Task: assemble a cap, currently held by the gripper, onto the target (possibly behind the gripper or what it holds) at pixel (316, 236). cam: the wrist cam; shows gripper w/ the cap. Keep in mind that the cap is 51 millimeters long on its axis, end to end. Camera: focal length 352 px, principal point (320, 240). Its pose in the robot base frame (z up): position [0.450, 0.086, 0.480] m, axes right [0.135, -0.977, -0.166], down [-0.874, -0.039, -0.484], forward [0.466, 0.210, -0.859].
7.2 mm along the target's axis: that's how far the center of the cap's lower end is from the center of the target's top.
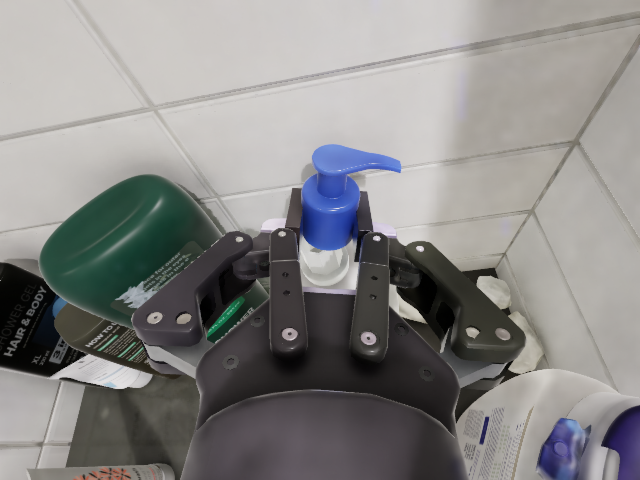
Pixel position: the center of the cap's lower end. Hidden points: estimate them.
(327, 229)
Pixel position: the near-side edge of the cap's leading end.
(335, 250)
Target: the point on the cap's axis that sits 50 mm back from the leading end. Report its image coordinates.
(333, 159)
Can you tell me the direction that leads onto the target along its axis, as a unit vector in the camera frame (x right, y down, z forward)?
[0.17, 0.48, 0.86]
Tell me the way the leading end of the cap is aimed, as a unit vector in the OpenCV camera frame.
[-0.03, 0.62, 0.79]
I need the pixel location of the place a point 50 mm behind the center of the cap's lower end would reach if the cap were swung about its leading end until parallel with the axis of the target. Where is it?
(311, 172)
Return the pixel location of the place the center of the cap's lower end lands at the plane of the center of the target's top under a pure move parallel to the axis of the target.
(329, 235)
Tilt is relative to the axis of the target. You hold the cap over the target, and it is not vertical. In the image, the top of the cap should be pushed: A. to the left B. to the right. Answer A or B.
A
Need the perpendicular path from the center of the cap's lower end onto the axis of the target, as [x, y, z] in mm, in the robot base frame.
[-0.9, 8.0, 0.0]
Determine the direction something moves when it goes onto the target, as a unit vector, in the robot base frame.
[0.00, 0.00, -1.00]
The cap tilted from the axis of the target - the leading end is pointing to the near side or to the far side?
Near side
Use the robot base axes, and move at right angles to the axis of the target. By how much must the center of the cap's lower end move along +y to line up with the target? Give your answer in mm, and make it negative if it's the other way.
8.0
